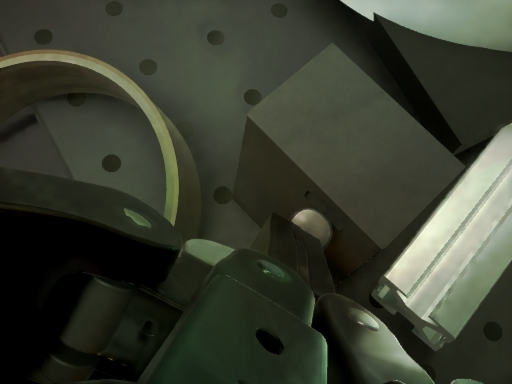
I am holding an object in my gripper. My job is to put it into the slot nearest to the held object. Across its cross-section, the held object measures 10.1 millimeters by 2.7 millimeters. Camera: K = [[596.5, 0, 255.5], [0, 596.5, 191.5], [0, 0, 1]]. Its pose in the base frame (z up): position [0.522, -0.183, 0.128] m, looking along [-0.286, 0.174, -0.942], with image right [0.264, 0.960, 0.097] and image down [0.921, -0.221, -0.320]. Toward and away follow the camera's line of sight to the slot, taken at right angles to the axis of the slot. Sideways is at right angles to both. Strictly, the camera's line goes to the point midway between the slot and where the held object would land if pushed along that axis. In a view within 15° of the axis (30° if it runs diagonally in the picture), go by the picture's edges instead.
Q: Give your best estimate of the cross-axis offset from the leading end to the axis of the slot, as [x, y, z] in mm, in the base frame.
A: [-0.1, -0.1, -1.6]
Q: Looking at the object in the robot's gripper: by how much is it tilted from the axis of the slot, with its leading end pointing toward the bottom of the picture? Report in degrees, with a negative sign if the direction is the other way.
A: -9.9
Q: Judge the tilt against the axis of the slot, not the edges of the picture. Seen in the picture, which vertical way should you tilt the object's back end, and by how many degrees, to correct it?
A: Up, 9.9°
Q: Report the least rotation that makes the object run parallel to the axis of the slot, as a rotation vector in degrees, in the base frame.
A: [-1, 0, -10]
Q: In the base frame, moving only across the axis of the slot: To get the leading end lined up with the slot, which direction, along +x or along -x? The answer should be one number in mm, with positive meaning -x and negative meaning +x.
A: 0
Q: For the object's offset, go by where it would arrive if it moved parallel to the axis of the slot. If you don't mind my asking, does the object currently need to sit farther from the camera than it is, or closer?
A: farther
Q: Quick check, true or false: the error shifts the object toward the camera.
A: True
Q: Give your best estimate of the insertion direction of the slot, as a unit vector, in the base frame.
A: [-0.48, 0.88, 0.00]
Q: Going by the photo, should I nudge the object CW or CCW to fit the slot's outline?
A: Nudge it 7.9° CCW.
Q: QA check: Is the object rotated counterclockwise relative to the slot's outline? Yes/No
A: No
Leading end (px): (321, 214)
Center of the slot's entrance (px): (324, 211)
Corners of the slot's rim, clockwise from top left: (307, 189), (345, 227), (340, 232), (304, 195)
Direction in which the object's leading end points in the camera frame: [0.59, -0.75, 0.30]
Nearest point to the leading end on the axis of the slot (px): (319, 216)
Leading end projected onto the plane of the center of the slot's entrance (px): (326, 209)
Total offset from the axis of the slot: 2 mm
